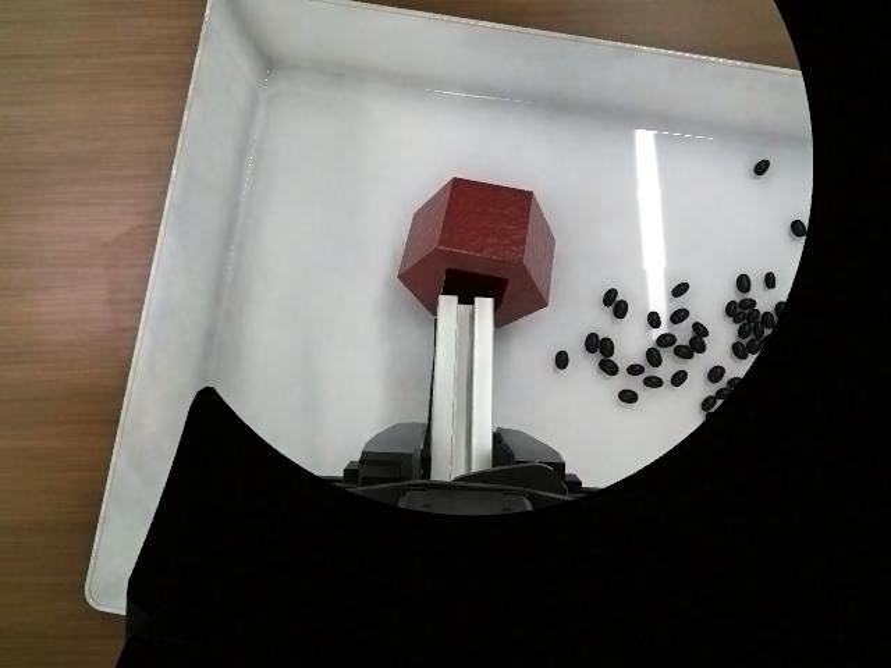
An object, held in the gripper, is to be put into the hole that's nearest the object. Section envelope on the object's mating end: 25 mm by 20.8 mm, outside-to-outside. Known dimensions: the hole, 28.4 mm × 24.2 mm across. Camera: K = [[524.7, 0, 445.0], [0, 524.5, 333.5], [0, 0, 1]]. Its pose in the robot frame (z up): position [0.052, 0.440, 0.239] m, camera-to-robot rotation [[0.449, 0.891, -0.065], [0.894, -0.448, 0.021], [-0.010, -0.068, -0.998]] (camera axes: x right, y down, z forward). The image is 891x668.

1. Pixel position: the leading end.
x=462, y=310
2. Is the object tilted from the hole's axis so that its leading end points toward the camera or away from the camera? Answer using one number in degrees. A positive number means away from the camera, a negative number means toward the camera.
0
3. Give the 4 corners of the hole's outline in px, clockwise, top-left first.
x=443, y=266, x=509, y=279, x=497, y=315, x=439, y=304
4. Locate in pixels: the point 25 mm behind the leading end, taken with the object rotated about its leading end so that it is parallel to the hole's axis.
x=450, y=371
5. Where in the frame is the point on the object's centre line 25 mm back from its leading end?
x=460, y=372
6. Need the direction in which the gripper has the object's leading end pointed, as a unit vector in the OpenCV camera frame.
[0.04, -0.90, 0.42]
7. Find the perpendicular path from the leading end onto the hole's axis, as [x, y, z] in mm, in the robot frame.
[1.3, 2.0, 0.5]
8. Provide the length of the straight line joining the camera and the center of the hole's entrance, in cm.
20.2 cm
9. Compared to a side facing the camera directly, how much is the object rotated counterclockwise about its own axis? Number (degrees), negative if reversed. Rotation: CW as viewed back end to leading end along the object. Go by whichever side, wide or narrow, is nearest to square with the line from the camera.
-3
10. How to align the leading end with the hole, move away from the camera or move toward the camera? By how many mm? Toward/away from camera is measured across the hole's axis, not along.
0.5 mm toward
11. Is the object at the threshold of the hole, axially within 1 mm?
No
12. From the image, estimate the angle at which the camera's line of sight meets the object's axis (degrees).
62
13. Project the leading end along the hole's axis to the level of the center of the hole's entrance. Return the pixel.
x=466, y=292
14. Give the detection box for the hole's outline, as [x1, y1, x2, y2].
[439, 266, 509, 315]
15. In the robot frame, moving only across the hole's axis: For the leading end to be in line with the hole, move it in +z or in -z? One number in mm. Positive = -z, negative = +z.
-0.5
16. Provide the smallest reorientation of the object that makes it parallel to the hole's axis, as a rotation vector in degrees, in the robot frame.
[2, -2, -7]
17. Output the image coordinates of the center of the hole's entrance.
x=472, y=292
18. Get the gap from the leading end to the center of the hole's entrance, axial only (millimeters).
8.2
